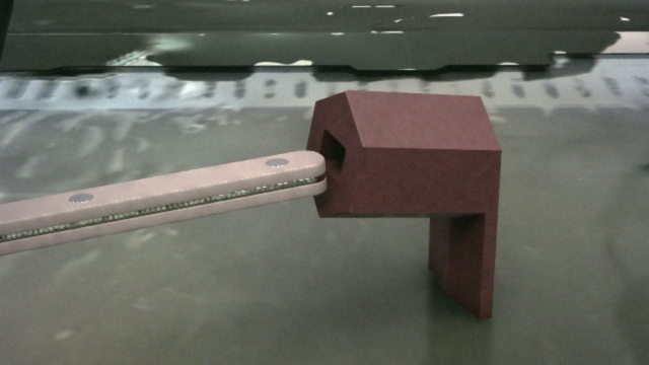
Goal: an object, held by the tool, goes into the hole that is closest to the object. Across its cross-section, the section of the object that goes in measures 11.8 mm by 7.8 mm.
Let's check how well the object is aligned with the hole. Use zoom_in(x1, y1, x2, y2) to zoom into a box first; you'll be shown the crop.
zoom_in(150, 30, 360, 240)
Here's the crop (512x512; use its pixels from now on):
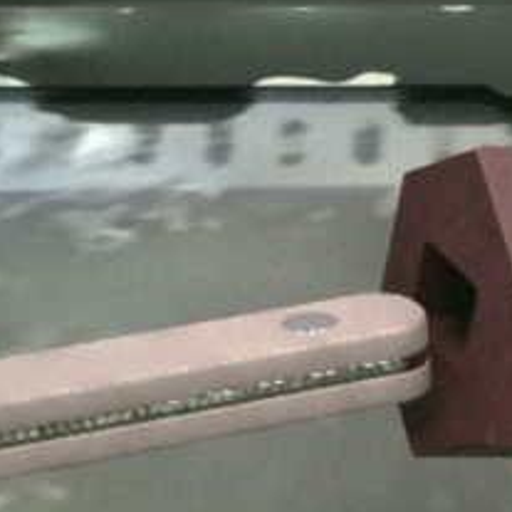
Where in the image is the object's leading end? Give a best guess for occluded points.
(423, 339)
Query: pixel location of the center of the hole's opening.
(443, 304)
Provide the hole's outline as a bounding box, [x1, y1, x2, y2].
[409, 236, 478, 374]
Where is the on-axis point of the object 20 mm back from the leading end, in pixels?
(225, 375)
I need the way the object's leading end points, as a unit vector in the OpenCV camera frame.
[0.93, -0.17, 0.33]
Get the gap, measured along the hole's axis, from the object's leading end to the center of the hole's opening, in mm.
1.3
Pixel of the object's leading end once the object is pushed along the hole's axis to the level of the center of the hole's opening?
(435, 340)
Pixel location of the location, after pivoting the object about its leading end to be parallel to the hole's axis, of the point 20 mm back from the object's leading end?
(229, 336)
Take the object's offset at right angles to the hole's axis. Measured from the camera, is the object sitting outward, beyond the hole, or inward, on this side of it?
Outward
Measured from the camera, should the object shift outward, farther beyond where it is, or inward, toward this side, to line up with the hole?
Inward
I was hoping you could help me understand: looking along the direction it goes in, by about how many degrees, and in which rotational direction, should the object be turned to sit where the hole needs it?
7° clockwise
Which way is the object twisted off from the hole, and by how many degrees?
Counterclockwise, 7°
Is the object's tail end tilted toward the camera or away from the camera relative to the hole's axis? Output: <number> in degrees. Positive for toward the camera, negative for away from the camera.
-6
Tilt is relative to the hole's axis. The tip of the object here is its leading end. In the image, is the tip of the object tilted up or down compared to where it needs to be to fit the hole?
up
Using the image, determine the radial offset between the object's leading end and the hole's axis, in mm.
3.7
